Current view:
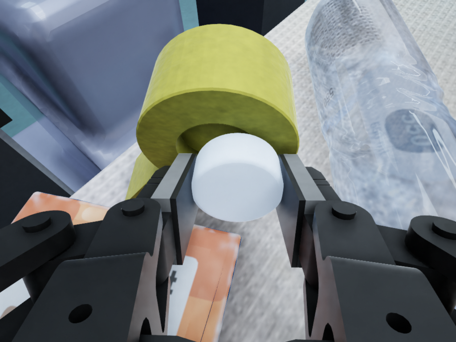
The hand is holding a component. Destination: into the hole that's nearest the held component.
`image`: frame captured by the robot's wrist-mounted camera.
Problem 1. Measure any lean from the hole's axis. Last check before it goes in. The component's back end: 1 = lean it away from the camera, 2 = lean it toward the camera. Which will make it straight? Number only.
1
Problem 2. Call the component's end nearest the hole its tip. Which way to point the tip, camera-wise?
Toward the camera.
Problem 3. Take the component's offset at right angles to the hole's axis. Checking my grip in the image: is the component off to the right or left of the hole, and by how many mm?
Right, 8 mm
